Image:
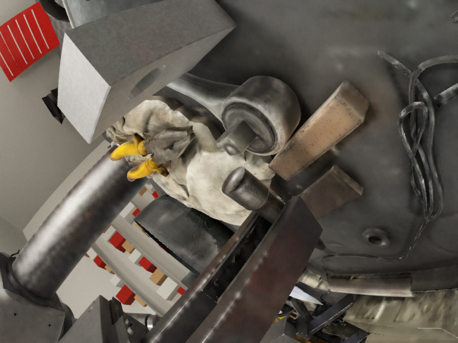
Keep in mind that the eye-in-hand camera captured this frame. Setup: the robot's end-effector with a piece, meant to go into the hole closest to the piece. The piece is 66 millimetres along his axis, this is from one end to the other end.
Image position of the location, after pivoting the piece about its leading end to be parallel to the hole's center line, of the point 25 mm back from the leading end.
(268, 219)

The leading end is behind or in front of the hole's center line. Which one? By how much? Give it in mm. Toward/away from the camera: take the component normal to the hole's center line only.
3.5 mm in front

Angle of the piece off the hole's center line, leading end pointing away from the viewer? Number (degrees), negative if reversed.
-3

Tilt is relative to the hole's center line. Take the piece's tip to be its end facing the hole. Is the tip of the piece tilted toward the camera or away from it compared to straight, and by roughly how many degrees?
Toward the camera, 3°

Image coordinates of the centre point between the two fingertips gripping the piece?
(291, 215)

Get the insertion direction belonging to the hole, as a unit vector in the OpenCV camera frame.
[-0.63, -0.71, -0.31]

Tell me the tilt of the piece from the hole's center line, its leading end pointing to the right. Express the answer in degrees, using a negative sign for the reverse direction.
-10

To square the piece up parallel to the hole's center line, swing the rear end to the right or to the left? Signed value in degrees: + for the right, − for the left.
-10

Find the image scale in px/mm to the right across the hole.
2.7

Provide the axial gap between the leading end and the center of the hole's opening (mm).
49.6

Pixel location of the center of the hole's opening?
(146, 82)

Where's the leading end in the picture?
(232, 179)
